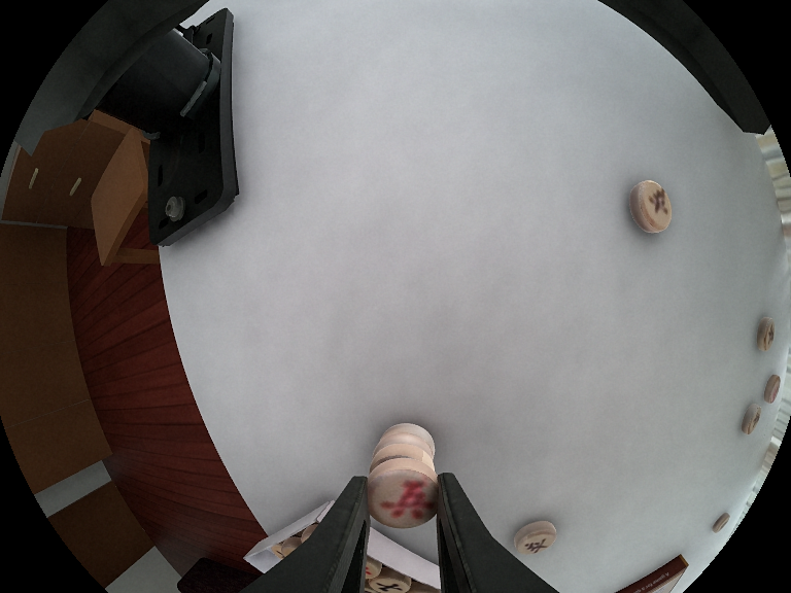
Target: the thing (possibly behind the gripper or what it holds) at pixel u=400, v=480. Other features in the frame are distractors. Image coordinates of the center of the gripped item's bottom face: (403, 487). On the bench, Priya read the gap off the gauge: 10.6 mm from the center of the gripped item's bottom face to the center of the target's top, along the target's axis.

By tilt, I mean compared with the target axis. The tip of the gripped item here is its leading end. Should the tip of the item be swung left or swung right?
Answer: It should be swung right.
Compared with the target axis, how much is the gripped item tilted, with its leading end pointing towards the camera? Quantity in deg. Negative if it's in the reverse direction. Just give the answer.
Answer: -12
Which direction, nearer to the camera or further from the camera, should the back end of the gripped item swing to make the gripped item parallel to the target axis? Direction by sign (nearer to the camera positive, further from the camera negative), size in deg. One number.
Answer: -12
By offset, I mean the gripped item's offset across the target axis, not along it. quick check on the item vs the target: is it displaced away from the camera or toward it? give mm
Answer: toward the camera, 5.9 mm
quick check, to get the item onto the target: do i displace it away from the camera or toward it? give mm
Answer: away from the camera, 5.9 mm
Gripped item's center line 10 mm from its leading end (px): (402, 501)
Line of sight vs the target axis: 41 deg
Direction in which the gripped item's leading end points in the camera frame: [0.04, 0.14, 0.99]
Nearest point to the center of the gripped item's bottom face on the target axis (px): (396, 497)
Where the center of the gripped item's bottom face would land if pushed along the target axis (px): (406, 470)
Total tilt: 13 deg
